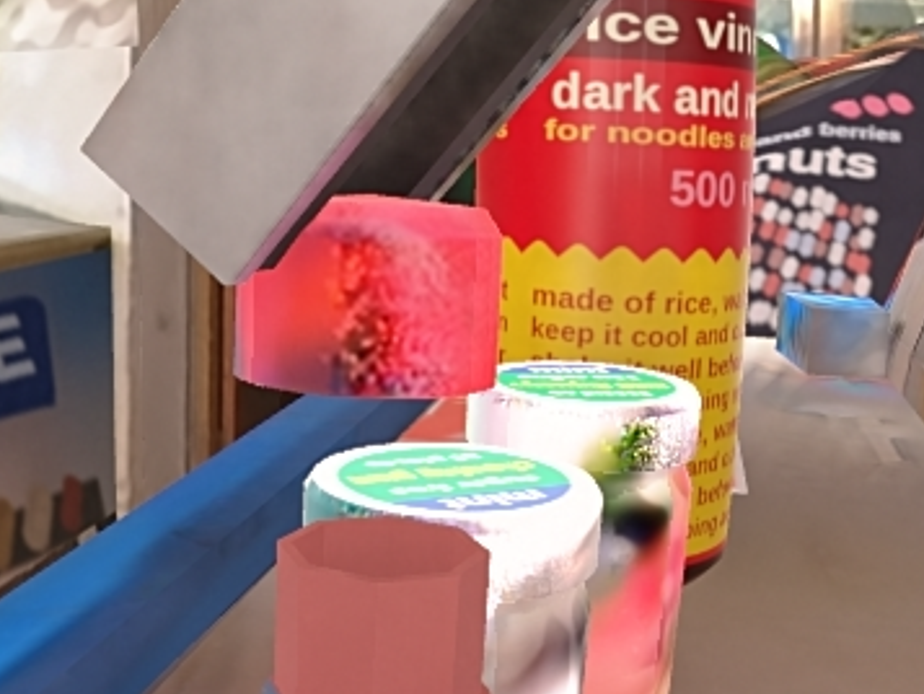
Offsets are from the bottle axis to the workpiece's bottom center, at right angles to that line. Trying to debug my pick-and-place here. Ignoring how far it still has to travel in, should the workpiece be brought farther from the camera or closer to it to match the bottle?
Closer

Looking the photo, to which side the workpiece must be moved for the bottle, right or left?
Right

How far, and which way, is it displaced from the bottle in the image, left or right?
3 mm left

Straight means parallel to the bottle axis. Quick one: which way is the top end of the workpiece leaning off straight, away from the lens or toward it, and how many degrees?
Away from the lens, 3.5°
